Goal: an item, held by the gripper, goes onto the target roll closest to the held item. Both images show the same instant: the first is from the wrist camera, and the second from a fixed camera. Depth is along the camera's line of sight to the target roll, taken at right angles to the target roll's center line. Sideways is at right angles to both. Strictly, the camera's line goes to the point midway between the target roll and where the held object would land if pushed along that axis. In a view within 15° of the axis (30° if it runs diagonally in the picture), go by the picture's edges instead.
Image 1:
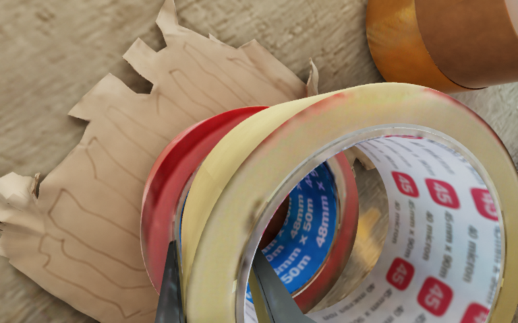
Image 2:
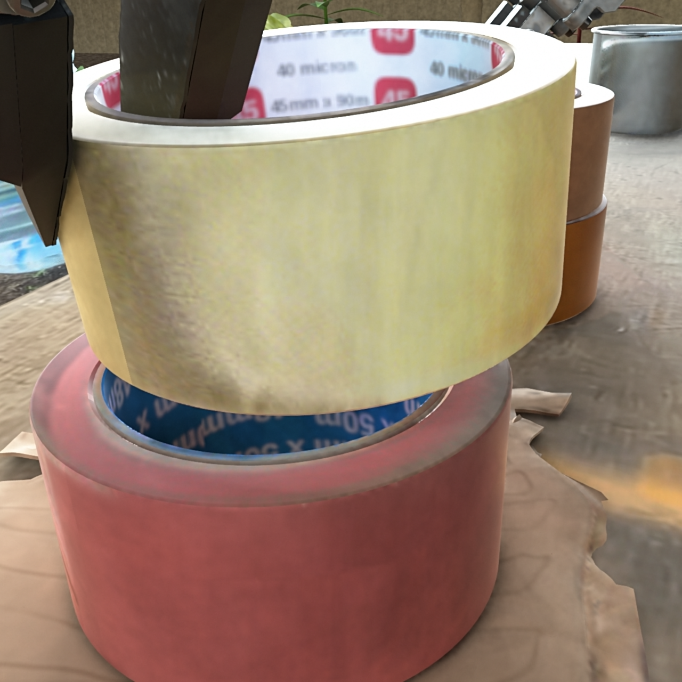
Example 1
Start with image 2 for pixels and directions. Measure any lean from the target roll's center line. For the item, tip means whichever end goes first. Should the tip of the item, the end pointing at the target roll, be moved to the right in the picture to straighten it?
No
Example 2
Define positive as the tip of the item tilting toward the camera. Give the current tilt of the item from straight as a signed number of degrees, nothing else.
-5
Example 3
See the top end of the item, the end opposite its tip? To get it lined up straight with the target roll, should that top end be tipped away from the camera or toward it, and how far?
Away from the camera, 5 degrees.
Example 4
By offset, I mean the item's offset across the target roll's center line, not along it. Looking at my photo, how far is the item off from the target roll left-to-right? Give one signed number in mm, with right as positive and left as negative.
+11.3 mm
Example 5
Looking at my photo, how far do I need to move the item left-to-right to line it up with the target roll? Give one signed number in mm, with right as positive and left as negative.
-11.3 mm
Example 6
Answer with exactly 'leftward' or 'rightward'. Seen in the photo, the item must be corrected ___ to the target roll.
leftward
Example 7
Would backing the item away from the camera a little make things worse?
Yes
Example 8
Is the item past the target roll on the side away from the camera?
Yes
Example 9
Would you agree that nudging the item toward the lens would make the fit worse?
No
